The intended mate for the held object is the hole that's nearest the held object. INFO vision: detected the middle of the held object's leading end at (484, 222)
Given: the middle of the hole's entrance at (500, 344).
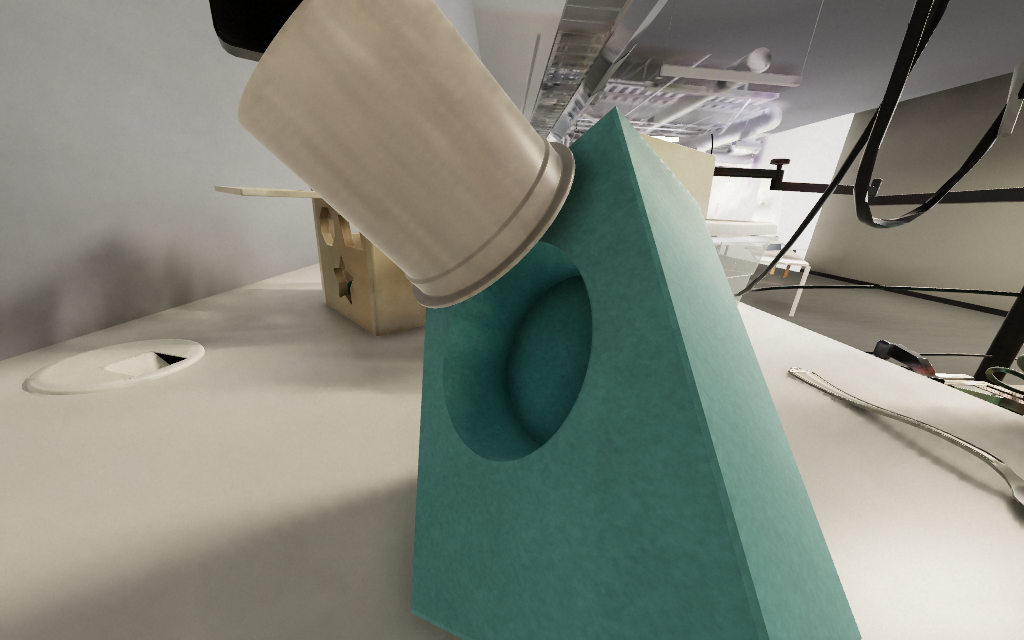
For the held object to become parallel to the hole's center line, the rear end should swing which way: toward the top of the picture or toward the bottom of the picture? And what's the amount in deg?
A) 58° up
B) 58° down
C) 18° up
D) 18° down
D
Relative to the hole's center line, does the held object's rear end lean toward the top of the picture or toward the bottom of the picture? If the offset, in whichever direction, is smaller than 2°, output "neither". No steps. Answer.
Up
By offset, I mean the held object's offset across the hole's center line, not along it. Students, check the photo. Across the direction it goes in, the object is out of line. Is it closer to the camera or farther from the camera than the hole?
Farther
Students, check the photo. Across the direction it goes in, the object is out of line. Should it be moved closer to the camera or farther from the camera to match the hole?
Closer
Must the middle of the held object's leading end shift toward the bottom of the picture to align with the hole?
Yes
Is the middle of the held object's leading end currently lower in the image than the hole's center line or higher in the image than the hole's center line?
Higher
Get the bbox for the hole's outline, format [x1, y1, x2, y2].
[443, 240, 591, 461]
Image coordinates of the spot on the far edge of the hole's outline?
(454, 314)
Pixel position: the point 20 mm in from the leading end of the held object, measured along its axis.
(421, 155)
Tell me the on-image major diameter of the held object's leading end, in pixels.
214
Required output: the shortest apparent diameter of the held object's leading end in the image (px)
85
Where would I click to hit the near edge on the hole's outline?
(579, 393)
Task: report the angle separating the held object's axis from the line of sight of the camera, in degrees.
68
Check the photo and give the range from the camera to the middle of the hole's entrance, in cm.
8.3 cm
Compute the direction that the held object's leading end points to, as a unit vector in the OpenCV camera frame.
[0.61, 0.52, 0.60]
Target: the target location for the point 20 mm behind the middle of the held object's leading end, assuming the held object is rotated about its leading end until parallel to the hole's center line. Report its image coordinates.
(408, 182)
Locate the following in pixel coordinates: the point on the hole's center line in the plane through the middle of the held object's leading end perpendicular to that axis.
(465, 335)
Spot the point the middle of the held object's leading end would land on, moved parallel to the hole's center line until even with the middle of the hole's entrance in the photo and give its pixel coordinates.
(516, 239)
